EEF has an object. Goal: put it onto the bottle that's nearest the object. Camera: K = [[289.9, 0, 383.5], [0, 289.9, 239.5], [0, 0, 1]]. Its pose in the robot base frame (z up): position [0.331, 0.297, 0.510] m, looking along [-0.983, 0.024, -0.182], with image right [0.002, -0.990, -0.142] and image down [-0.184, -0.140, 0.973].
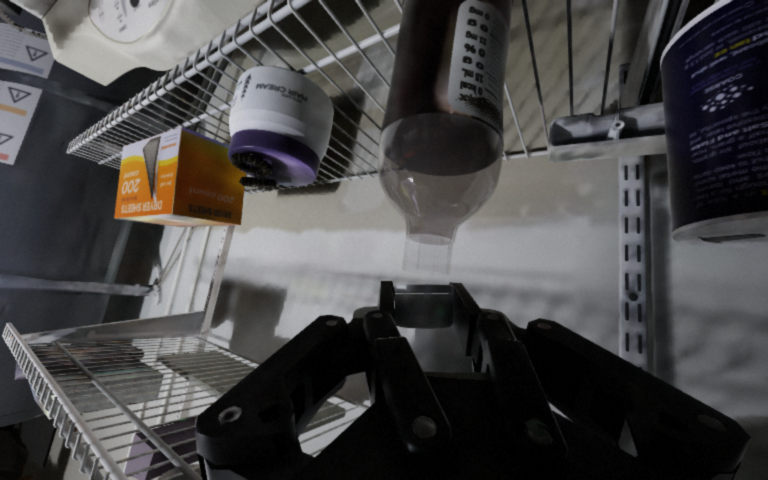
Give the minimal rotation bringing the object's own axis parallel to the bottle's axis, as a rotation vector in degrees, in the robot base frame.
[-8, -1, 0]
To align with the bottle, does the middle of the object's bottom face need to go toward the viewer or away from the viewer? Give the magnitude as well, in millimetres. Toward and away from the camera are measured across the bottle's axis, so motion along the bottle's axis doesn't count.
Can't tell exactly from this view: somewhere between 9.0 mm toward and 15.0 mm away. A closer look or another angle would help.
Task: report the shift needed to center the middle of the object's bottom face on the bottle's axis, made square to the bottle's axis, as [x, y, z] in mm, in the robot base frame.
[-0.3, -0.3, 0.0]
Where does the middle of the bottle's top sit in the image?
(425, 273)
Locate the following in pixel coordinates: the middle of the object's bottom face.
(423, 285)
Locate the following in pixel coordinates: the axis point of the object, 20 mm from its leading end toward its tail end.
(424, 324)
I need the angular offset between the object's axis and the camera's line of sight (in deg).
88°
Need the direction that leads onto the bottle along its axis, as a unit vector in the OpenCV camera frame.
[0.14, -0.97, 0.18]
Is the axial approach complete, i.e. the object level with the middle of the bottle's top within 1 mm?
no
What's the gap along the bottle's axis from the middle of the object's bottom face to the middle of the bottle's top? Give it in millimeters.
6.7 mm
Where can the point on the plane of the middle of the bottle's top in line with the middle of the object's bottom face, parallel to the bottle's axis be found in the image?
(425, 272)
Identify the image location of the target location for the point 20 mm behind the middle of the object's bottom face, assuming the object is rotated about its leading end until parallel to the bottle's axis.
(419, 324)
